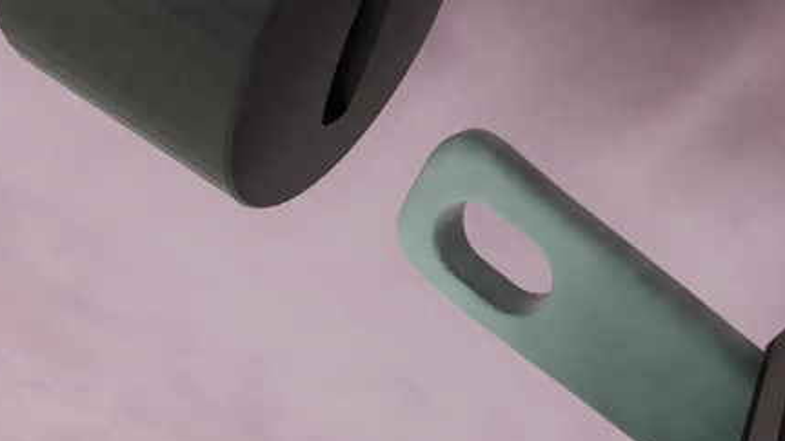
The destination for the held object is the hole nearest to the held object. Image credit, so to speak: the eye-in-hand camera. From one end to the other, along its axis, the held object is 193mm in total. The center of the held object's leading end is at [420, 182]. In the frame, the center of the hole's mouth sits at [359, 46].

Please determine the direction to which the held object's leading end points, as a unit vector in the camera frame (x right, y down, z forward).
[-0.78, -0.62, 0.08]

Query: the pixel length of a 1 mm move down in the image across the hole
8.2

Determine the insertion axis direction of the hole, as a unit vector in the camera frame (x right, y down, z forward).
[-0.83, -0.56, -0.05]

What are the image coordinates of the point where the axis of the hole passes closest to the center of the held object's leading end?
[458, 113]

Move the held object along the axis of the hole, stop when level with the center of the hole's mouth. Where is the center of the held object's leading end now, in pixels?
[324, 118]

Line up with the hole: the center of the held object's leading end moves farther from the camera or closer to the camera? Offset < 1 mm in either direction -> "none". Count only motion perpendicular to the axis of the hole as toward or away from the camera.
Closer

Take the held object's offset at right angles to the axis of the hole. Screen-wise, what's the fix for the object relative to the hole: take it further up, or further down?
Take it further up on the screen.

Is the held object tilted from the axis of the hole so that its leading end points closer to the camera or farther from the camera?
Farther

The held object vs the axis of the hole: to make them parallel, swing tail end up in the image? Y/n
Yes

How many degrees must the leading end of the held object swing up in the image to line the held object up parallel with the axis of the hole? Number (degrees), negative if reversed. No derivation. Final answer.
-4

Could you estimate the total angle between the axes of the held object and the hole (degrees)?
9 deg
